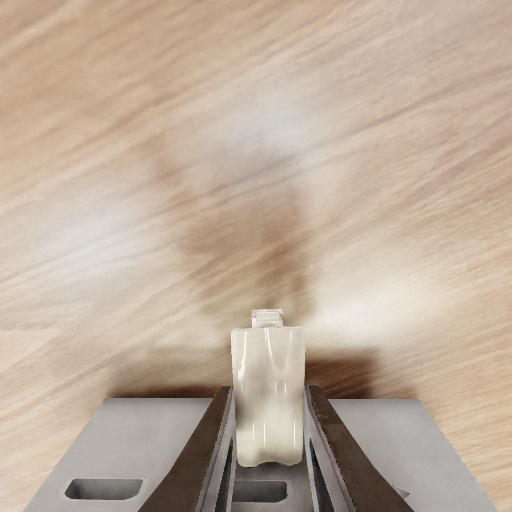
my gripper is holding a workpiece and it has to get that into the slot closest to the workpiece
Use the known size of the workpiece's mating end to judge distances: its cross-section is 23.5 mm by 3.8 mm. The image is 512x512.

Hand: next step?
Turn the workpiece 4° clockwise, as seen from its tail end. Shift the workpiece 8 mm left and 6 mm to the near side. Then slide it straight in.

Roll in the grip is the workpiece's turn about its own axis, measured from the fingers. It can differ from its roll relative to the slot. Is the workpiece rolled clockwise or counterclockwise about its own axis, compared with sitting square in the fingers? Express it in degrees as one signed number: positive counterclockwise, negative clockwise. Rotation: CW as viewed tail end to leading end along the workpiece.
3

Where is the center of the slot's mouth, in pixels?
[249, 491]

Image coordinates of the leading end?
[270, 464]

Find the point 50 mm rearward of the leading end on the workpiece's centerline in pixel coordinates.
[268, 345]

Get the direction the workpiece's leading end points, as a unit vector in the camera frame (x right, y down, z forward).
[0.02, 0.97, 0.26]

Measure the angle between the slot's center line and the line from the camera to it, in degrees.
33°

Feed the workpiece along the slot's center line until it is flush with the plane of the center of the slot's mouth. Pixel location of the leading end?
[270, 471]
